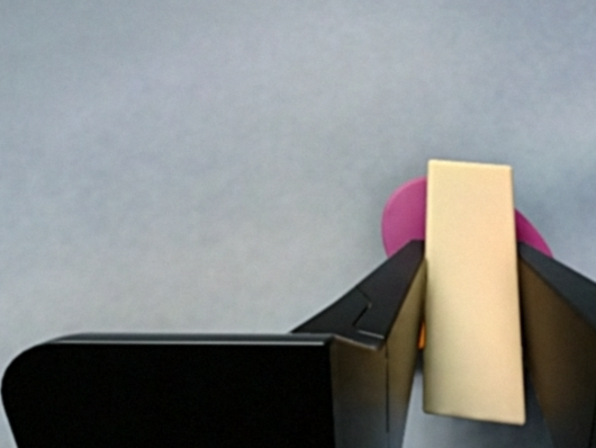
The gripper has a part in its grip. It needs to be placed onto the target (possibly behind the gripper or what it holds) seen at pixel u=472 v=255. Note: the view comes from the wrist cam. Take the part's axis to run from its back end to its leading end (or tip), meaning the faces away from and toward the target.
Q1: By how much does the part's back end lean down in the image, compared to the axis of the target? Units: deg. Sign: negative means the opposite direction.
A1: -1

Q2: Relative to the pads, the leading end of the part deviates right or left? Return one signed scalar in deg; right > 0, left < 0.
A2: -1

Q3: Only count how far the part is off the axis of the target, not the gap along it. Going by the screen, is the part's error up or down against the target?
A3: The error is down on the screen.

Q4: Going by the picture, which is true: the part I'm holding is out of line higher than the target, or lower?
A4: lower

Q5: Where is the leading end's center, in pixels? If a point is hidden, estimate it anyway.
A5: (464, 279)

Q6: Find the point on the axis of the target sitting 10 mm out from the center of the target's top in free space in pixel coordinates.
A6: (477, 255)

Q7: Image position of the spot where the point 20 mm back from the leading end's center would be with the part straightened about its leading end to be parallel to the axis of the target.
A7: (473, 282)

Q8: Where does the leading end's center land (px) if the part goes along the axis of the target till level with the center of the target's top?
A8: (463, 279)

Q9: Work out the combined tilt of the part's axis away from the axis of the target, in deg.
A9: 1°
